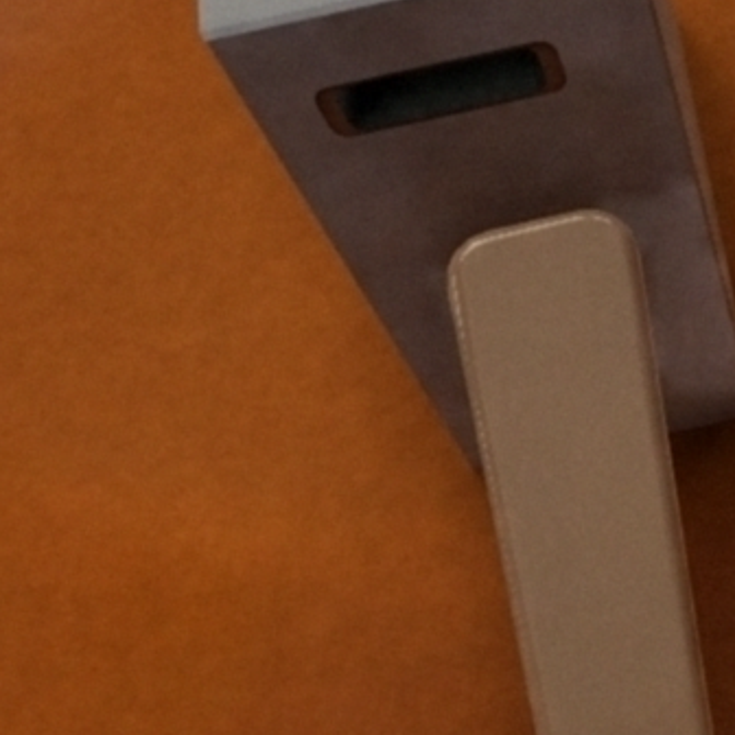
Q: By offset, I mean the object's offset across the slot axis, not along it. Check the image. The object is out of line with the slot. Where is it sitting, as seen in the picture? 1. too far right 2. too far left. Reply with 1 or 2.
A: 1
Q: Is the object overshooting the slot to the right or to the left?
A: right
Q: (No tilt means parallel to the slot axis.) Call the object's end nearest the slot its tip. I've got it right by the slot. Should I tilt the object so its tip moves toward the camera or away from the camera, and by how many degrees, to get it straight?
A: Tip away from the camera, 3°
